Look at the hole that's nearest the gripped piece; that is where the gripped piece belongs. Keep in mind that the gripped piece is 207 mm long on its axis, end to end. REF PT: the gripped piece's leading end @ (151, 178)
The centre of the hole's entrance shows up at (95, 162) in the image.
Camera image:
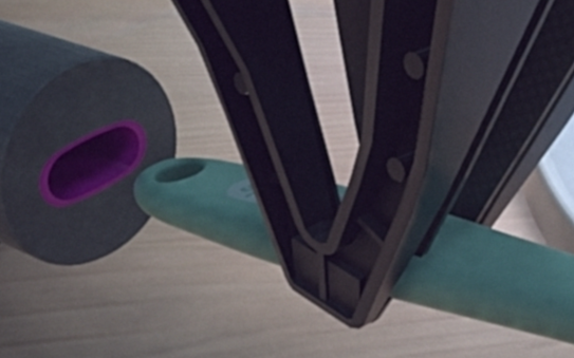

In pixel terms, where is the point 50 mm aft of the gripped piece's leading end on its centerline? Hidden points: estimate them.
(374, 241)

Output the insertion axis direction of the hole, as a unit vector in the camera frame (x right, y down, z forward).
[-0.82, -0.24, 0.52]

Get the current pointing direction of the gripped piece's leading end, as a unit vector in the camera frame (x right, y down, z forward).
[-0.77, -0.14, 0.62]

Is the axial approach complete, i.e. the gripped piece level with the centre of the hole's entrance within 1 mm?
no

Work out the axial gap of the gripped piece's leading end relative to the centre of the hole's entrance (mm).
10.5 mm

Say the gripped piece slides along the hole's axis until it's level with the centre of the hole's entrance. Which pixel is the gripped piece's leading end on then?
(107, 162)

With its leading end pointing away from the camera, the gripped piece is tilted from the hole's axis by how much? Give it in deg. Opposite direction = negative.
8

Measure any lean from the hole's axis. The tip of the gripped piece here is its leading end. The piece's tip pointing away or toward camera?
away

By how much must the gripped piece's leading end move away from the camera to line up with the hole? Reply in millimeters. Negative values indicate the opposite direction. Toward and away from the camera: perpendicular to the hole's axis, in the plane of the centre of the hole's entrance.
-2.5
